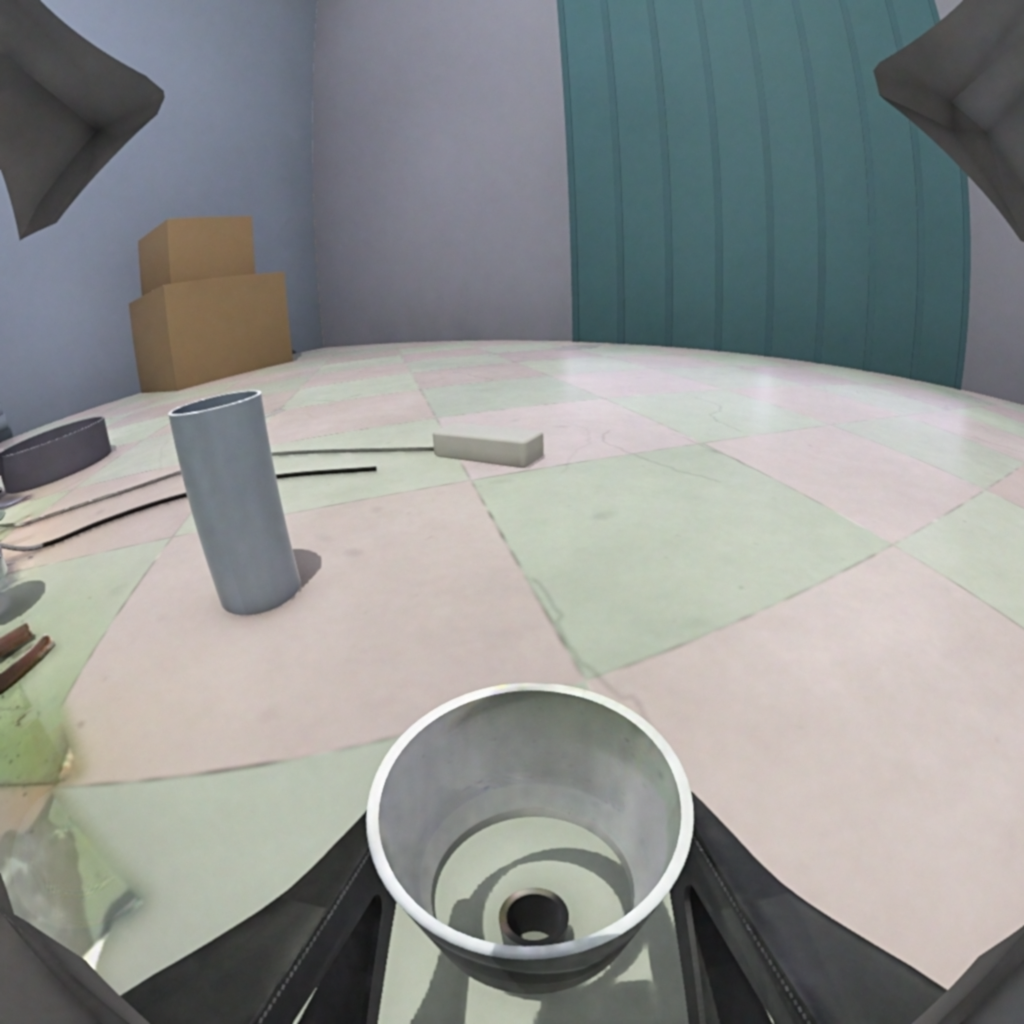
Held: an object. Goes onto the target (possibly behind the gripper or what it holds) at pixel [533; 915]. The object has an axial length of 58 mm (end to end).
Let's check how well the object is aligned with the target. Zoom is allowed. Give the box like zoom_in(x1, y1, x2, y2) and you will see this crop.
zoom_in(380, 734, 670, 1024)
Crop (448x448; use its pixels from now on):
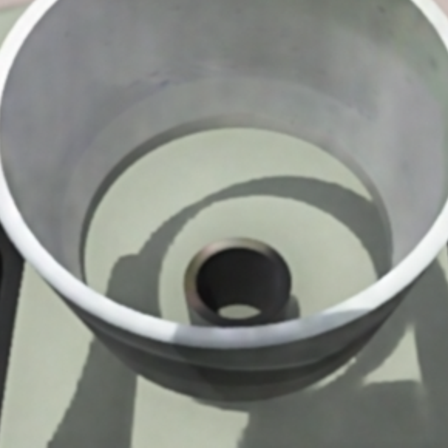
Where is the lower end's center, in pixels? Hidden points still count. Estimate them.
(236, 253)
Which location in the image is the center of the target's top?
(237, 281)
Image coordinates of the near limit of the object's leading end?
(238, 402)
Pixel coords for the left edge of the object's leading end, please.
(73, 249)
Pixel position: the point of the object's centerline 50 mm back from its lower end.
(231, 135)
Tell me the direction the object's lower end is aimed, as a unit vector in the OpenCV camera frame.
[0.04, 0.87, 0.49]
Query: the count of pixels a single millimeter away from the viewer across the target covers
5.1
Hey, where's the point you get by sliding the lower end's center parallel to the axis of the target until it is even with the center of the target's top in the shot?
(236, 261)
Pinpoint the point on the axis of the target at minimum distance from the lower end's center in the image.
(237, 273)
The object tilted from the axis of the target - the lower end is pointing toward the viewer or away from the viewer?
Away
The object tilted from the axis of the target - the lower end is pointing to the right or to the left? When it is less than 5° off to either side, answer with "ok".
ok
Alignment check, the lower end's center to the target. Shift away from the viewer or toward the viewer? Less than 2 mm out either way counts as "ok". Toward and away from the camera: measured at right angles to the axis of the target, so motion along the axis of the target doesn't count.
Toward
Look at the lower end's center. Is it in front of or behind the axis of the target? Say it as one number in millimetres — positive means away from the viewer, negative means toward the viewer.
3.9
